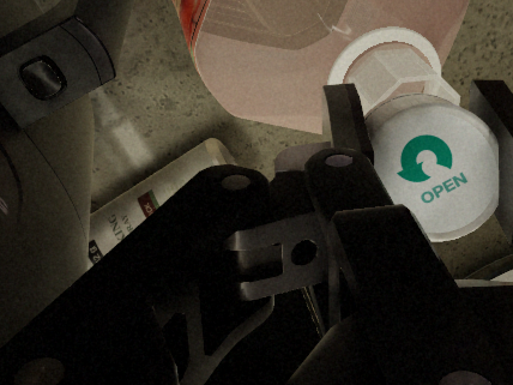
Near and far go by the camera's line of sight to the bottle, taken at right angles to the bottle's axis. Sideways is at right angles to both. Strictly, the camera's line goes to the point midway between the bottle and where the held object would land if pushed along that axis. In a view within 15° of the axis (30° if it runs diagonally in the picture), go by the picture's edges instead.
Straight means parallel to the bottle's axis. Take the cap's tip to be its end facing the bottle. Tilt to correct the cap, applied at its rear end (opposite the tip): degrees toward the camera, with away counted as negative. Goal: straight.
-25°

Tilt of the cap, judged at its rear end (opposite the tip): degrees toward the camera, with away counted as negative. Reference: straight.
25°

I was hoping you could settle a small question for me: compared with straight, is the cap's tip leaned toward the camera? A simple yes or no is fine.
No

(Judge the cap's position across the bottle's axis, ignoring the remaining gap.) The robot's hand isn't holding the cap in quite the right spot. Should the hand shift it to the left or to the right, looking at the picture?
It should shift it to the right.

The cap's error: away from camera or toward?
Away from the camera.

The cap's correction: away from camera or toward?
Toward the camera.
